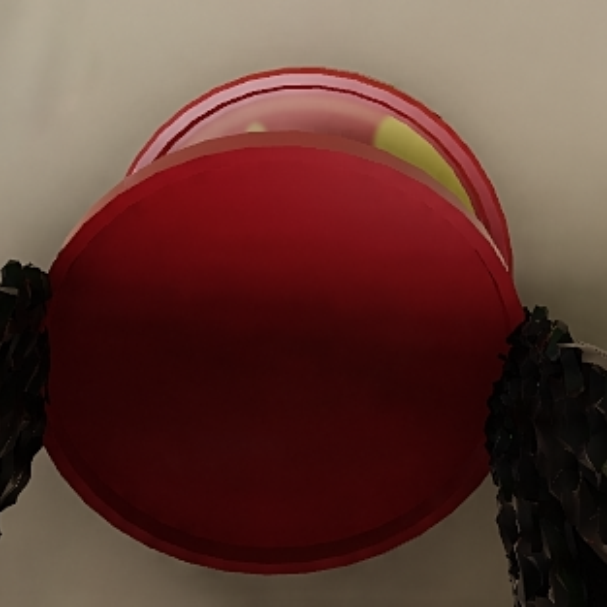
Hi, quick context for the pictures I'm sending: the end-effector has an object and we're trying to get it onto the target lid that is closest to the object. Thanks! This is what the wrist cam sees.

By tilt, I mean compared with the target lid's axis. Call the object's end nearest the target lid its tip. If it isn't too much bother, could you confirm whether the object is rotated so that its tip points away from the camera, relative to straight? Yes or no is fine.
No

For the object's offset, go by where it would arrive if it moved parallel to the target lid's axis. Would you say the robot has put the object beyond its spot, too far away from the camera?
Yes

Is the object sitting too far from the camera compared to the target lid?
Yes

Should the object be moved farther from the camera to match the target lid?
No

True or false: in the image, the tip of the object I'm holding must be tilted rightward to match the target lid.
True

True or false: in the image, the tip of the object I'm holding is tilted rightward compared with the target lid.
False

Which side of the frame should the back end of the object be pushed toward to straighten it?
Left
